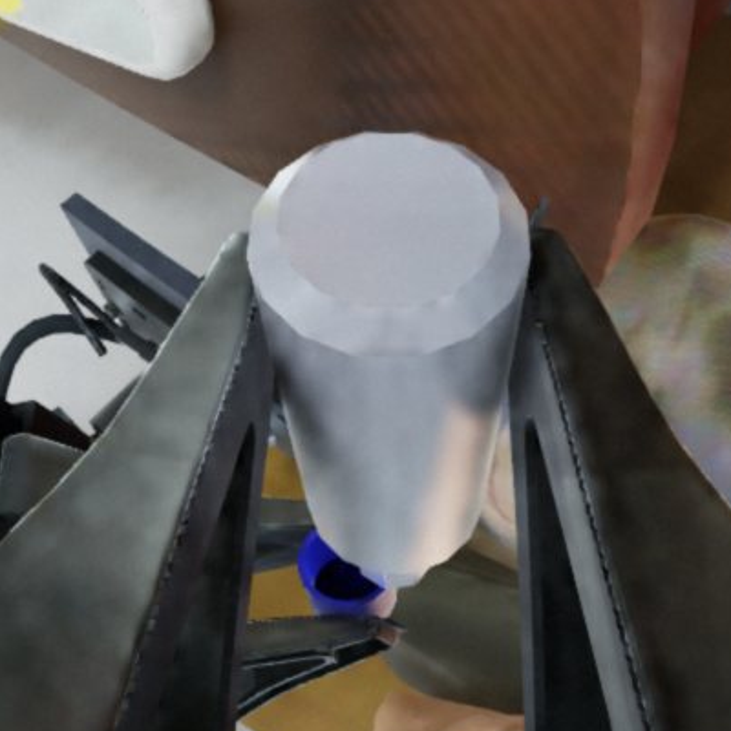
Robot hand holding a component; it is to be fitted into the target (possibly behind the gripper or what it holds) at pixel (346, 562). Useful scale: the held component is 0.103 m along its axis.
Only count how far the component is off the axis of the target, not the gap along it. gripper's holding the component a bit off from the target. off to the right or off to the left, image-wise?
to the right
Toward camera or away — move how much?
1.1 mm away from the camera.
